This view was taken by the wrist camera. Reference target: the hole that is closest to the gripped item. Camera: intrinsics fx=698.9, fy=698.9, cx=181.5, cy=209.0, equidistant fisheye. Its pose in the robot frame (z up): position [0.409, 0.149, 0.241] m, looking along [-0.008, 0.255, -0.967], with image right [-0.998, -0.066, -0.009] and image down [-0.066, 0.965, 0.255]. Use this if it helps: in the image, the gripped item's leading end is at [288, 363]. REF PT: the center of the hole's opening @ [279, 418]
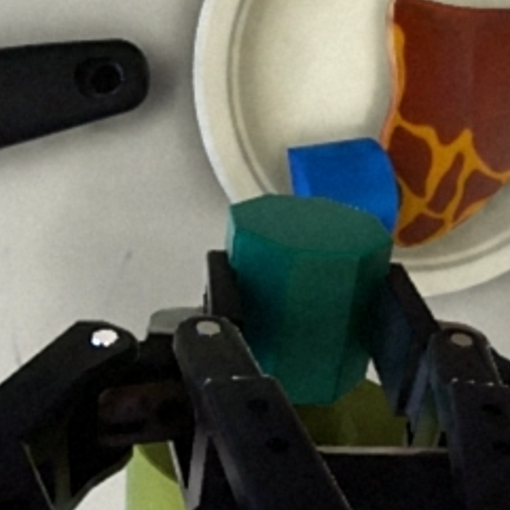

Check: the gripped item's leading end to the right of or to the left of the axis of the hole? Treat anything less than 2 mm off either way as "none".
none
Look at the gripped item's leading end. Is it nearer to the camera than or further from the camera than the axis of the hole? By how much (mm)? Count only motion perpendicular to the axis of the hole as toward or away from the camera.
nearer, 2 mm
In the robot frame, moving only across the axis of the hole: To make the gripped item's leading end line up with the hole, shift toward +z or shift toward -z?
-z
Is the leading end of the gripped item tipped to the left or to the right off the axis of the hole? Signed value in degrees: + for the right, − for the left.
-1
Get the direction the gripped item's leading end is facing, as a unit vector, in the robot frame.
[0.01, 1.00, -0.10]
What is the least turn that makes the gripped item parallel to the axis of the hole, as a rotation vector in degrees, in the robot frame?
[6, 0, 0]
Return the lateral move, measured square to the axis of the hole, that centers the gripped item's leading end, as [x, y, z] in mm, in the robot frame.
[-0.1, 0.0, -2.2]
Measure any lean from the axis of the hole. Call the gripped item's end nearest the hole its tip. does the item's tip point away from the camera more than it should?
yes
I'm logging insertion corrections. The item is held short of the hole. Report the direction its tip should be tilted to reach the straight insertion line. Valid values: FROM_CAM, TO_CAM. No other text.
TO_CAM
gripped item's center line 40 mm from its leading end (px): [311, 220]
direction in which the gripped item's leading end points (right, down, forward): [-0.07, 0.93, 0.35]
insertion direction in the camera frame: [-0.07, 0.96, 0.25]
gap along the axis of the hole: 18 mm
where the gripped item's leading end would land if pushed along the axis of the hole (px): [279, 423]
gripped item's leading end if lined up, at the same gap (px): [287, 359]
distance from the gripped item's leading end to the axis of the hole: 2 mm
